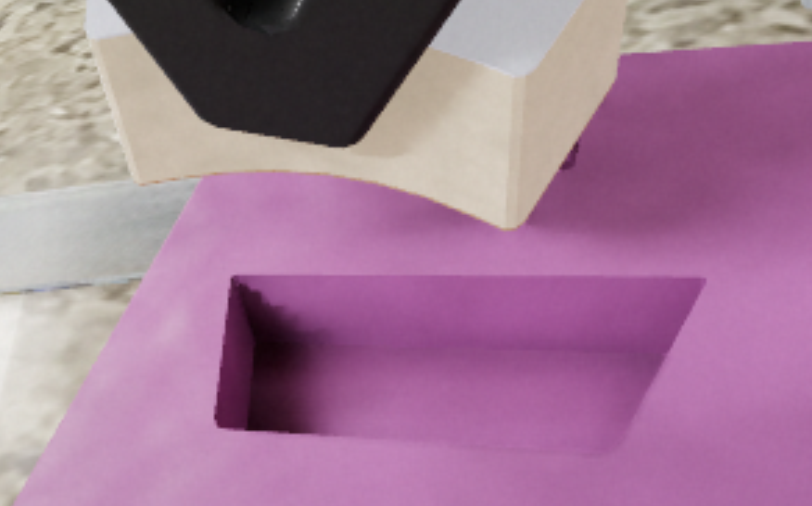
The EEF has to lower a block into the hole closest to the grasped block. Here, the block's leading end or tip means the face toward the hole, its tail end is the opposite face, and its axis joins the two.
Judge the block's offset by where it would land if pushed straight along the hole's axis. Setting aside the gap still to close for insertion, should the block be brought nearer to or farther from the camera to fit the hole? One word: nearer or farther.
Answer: nearer
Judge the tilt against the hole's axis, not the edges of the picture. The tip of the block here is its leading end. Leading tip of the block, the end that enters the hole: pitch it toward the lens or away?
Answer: Toward the lens
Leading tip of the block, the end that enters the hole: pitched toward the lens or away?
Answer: Away
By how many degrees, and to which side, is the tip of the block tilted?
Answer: 6° to the left
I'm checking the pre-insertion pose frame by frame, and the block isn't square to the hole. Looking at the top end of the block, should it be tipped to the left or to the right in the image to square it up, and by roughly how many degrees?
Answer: To the left, about 6°
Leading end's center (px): [342, 127]
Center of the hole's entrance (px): [426, 352]
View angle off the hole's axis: 48 degrees
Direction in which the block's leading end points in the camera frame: [0.14, 0.57, 0.81]
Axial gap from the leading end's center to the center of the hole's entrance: 22 mm
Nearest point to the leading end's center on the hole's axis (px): [385, 171]
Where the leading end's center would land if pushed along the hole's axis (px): [385, 302]
